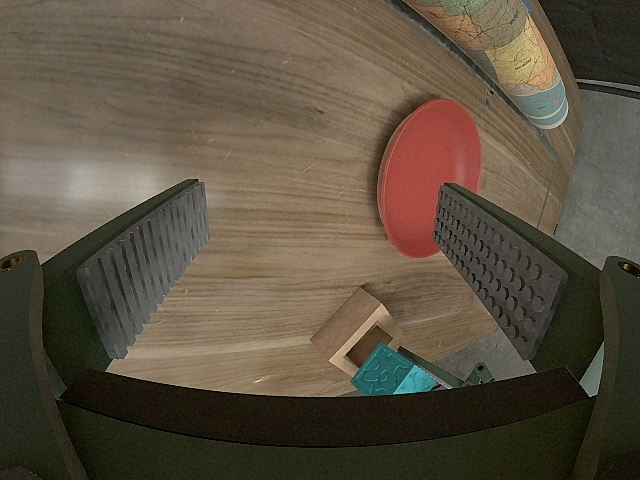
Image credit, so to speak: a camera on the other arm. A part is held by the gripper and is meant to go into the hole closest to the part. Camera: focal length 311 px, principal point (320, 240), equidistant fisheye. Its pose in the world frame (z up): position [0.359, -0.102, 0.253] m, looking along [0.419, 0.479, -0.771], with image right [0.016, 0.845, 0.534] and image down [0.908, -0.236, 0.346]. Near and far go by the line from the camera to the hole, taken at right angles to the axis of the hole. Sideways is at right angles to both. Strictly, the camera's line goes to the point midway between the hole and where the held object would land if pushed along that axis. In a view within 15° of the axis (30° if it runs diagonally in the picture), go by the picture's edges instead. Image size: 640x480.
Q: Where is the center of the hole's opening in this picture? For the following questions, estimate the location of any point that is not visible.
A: (370, 347)

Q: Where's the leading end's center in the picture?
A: (378, 370)

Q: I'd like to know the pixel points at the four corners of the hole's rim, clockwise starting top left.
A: (377, 319), (393, 338), (362, 371), (342, 357)

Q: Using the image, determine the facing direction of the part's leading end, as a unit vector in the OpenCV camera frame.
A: [-0.46, -0.17, 0.87]

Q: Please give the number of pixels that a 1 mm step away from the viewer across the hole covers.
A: 0.5

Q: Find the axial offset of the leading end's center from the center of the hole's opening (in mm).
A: 28.0 mm

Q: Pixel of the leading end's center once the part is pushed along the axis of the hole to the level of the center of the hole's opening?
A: (361, 355)

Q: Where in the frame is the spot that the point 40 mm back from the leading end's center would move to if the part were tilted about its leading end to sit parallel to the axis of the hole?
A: (404, 394)

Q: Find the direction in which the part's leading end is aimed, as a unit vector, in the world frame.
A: [0.20, 0.07, -0.98]

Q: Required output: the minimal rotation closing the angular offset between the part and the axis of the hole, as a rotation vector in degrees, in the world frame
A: [-4, 12, 0]

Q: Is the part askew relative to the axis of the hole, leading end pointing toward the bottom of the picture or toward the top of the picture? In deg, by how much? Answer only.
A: down, 3°

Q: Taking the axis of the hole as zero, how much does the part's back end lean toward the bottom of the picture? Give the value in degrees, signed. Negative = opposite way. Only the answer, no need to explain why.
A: -3

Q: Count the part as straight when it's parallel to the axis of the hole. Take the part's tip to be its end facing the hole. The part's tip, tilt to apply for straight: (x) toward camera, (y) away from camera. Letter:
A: x

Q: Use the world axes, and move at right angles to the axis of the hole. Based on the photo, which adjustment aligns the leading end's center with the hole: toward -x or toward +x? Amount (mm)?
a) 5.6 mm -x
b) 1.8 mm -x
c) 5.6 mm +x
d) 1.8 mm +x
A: a

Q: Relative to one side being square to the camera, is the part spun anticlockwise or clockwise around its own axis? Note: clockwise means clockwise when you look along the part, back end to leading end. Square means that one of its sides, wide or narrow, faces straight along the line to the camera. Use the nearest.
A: anticlockwise
